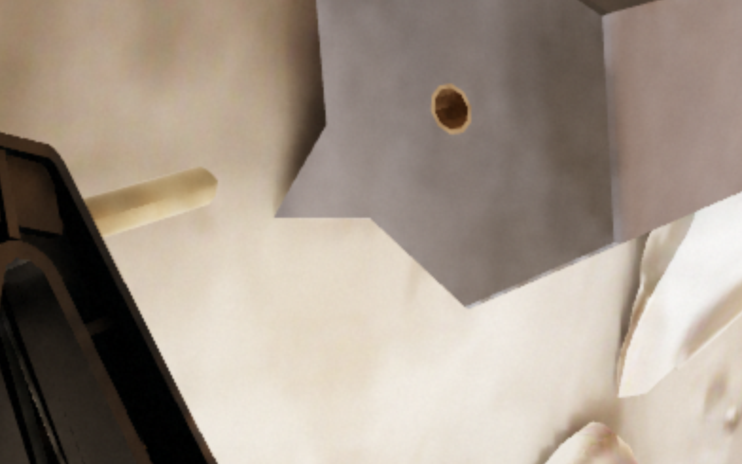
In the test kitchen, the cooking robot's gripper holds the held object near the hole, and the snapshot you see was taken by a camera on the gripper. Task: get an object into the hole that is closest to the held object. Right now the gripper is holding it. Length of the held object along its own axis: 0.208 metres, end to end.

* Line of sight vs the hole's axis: 43°
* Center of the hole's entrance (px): (450, 109)
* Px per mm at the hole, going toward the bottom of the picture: 9.1
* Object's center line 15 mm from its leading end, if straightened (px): (96, 217)
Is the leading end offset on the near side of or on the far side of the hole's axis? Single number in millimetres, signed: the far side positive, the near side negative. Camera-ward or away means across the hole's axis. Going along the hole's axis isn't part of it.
4
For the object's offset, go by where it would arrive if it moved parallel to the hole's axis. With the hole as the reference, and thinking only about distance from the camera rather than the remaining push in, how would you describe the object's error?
Further from the camera than the target
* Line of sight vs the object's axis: 38°
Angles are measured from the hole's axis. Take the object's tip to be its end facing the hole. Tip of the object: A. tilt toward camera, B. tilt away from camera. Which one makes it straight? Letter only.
A
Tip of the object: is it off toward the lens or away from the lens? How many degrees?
Away from the lens, 15°
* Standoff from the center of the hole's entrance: 31 mm
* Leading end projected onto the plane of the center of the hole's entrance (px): (425, 117)
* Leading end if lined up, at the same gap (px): (241, 172)
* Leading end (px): (218, 180)
